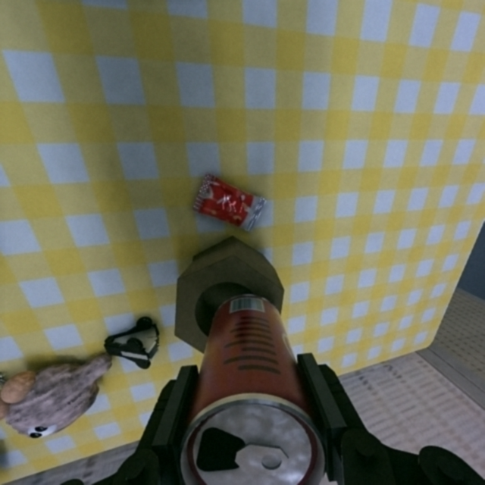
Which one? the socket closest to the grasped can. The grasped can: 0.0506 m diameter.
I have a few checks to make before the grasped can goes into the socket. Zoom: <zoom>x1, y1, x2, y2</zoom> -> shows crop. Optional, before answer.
<zoom>80, 185, 380, 485</zoom>
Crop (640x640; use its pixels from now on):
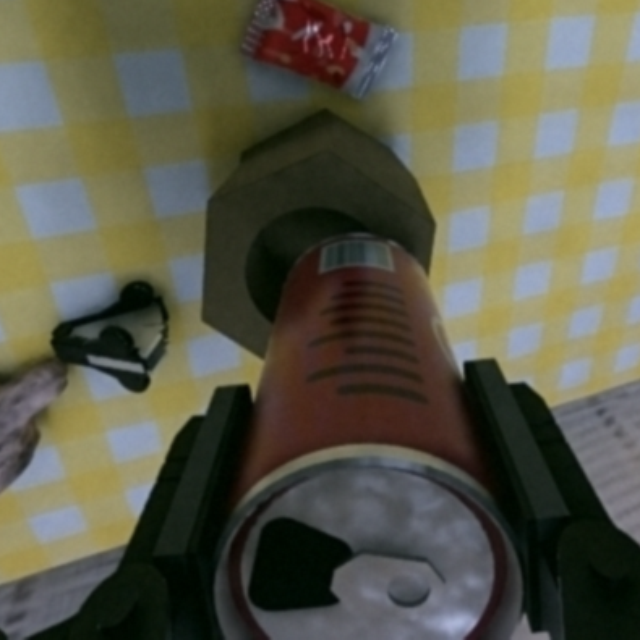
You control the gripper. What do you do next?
Move the grasped can 15 mm to the left. Then push it straight in.
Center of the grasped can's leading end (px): (357, 300)
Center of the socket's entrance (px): (315, 274)
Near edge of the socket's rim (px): (319, 207)
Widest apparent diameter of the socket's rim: 143 px
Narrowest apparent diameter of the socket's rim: 131 px
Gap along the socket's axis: 14 mm
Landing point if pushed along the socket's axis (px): (356, 279)
